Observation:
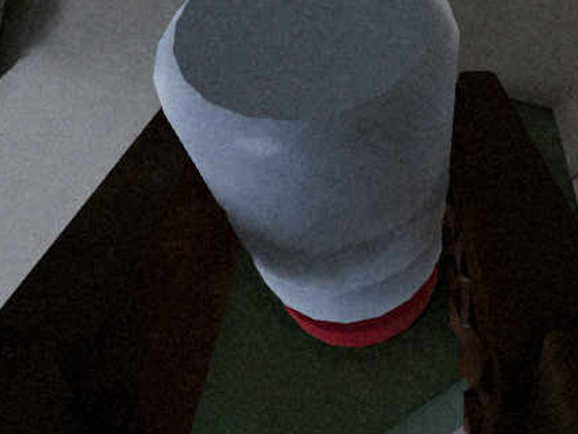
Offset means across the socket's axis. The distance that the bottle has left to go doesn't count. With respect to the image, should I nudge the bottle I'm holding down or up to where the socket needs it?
up

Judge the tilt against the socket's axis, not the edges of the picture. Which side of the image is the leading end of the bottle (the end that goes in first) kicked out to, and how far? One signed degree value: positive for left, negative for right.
12°

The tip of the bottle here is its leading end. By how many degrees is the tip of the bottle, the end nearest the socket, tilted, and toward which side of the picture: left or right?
12° to the left

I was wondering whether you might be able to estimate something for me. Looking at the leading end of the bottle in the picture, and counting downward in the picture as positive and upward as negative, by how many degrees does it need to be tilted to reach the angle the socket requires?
-2°

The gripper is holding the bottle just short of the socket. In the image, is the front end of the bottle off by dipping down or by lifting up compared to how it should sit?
down
